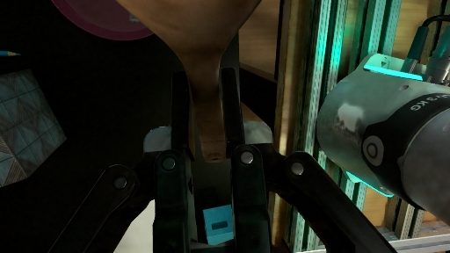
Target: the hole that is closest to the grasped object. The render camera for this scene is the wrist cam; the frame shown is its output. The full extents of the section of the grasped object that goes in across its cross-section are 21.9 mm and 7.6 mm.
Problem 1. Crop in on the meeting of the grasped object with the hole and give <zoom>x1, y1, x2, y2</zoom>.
<zoom>110, 50, 300, 240</zoom>
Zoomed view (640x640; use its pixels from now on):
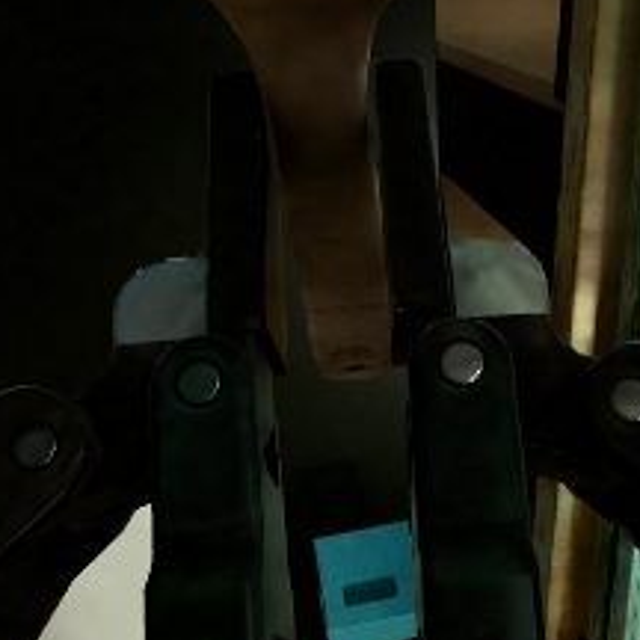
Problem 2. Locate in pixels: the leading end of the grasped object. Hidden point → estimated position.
[356, 368]
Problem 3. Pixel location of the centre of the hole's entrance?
[369, 591]
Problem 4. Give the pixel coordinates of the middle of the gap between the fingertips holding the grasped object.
[321, 103]
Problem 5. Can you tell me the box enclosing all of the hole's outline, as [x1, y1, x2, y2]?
[340, 574, 398, 607]
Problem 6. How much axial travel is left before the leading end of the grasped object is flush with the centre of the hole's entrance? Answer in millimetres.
Unclear at this size: probably 138 to 186 mm. A closer look would help.
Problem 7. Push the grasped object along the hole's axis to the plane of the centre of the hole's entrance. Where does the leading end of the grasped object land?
[370, 594]
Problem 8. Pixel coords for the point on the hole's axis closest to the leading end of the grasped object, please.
[355, 364]
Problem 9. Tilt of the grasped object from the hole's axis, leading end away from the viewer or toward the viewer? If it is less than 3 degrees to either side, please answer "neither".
Away
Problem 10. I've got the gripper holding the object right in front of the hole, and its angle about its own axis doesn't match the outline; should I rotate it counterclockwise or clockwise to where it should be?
Rotate it 7.4° counterclockwise.
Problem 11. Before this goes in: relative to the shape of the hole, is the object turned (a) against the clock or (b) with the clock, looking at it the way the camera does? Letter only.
b
